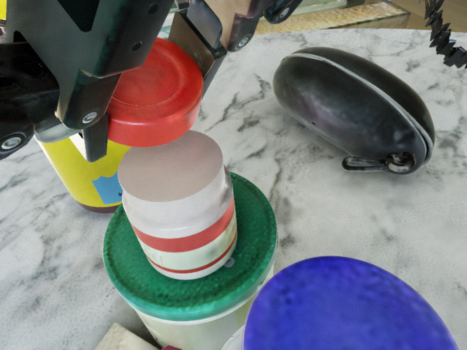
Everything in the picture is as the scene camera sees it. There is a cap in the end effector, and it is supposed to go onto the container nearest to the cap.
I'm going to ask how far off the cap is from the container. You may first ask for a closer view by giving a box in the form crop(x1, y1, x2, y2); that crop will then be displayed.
crop(50, 60, 290, 300)
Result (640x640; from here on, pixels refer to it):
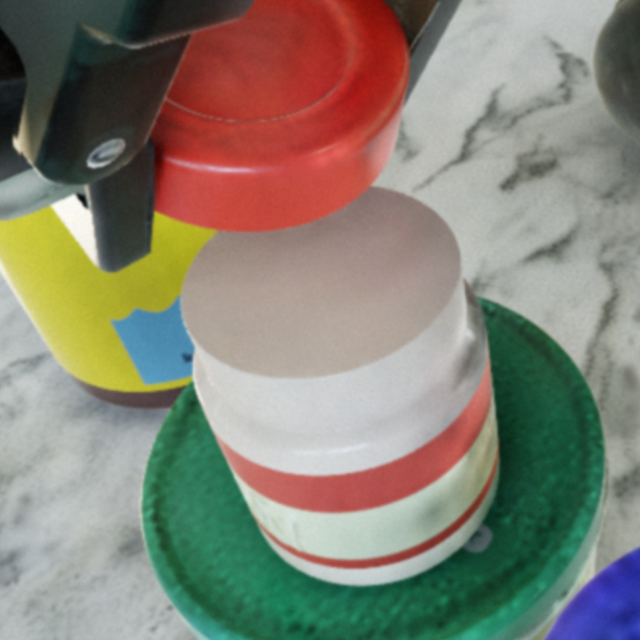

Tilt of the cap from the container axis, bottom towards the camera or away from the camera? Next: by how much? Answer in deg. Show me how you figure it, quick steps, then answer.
If it were straight, the cap would be seen about 60° from end-on
It's seen about 42° from end-on
Its top leans 60 - 42 = 18° towards the camera, so its bottom points away from the camera
=> away, 18°

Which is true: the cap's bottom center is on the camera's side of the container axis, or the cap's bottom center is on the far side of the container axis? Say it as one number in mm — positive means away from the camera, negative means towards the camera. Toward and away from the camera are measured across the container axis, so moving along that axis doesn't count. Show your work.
Bottom at (246, 107), container at (321, 270)
Gap along the axis ≈ 15.7 mm
Pushed straight on, it lands at (272, 193)
Its miss has a component of 86.3 px away from the camera
Scale that way ≈ 4.22 px/mm
Offset = 86.3 / 4.22 = 20.5 mm
=> 20.5

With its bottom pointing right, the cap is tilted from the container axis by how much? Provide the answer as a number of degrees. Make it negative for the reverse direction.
-10

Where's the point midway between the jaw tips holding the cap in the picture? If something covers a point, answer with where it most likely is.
(228, 142)

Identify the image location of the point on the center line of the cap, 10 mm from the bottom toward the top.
(243, 55)

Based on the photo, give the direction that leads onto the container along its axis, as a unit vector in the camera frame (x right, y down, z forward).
[0.06, 0.70, 0.71]

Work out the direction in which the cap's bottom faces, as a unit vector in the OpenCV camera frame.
[-0.20, 0.50, 0.84]
